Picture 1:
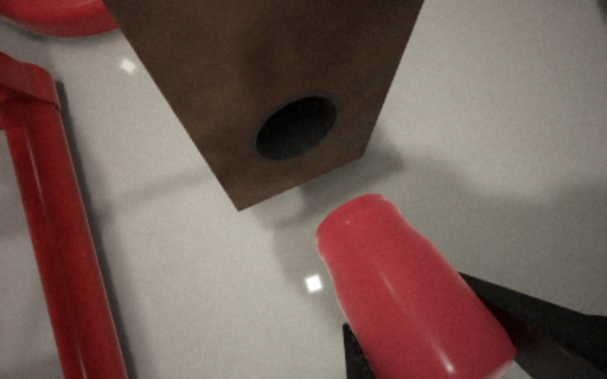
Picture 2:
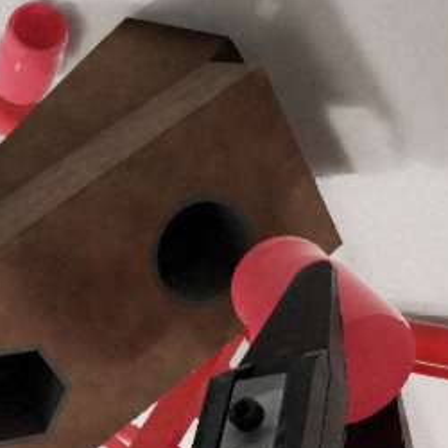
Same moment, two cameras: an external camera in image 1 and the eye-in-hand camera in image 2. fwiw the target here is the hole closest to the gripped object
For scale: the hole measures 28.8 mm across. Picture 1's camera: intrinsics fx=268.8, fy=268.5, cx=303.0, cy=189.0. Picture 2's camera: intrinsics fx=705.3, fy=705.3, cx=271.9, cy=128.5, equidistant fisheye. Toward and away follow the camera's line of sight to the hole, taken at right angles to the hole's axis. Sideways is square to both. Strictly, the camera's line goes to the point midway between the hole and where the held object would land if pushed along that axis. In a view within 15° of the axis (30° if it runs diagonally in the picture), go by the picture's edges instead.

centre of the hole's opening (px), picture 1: [297, 131]
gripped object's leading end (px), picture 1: [351, 222]
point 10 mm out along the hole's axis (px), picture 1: [311, 155]
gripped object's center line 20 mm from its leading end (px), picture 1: [393, 286]
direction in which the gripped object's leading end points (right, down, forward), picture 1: [-0.40, -0.70, 0.59]
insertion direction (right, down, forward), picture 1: [-0.44, -0.82, 0.37]
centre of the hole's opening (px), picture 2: [203, 252]
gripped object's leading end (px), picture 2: [277, 280]
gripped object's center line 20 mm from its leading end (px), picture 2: [313, 321]
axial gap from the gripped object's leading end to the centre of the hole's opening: 34.2 mm
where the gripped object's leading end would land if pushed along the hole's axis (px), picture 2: [207, 246]
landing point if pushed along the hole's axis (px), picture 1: [299, 134]

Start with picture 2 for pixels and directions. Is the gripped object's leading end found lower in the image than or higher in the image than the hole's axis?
higher

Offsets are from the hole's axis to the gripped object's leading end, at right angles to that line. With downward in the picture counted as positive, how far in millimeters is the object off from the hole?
-1.9 mm

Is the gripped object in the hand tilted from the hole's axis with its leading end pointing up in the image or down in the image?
up

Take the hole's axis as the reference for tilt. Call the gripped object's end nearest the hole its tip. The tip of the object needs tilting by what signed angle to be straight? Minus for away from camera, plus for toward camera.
+5.4°

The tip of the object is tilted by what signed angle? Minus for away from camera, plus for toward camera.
-5.4°

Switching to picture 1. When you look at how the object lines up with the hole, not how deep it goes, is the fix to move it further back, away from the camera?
No

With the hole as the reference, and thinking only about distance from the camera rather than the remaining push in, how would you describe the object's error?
Further from the camera than the target
